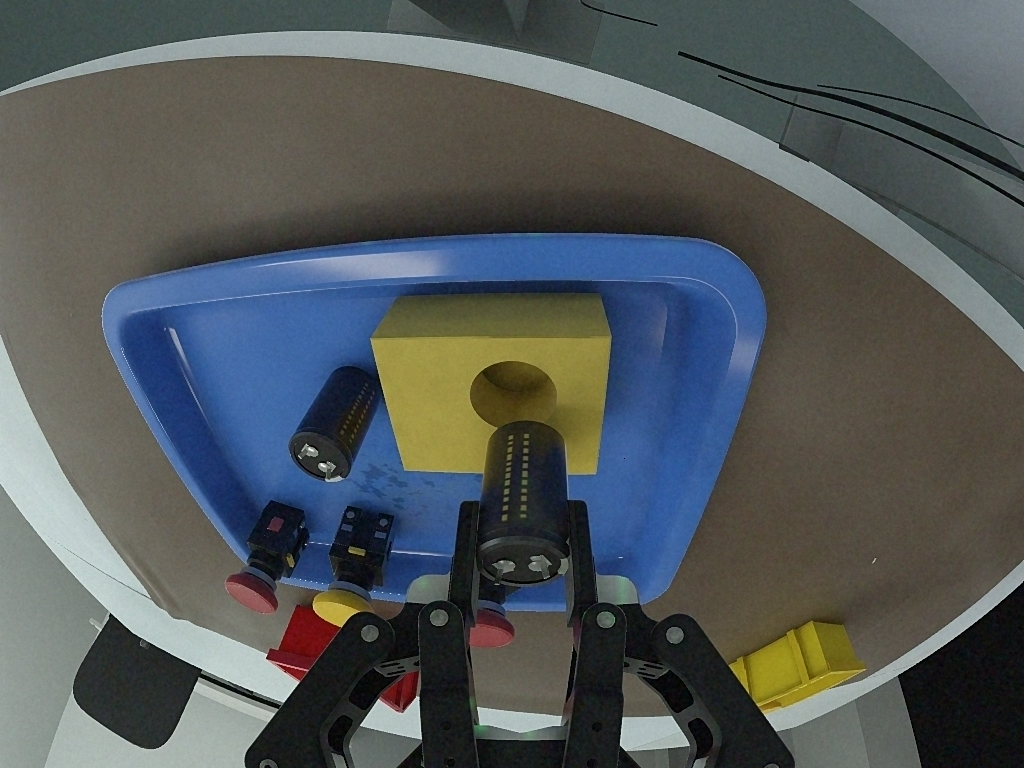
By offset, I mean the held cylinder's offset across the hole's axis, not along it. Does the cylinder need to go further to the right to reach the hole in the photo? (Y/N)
N
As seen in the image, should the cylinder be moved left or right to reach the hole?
Left
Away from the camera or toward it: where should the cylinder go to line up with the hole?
Toward it
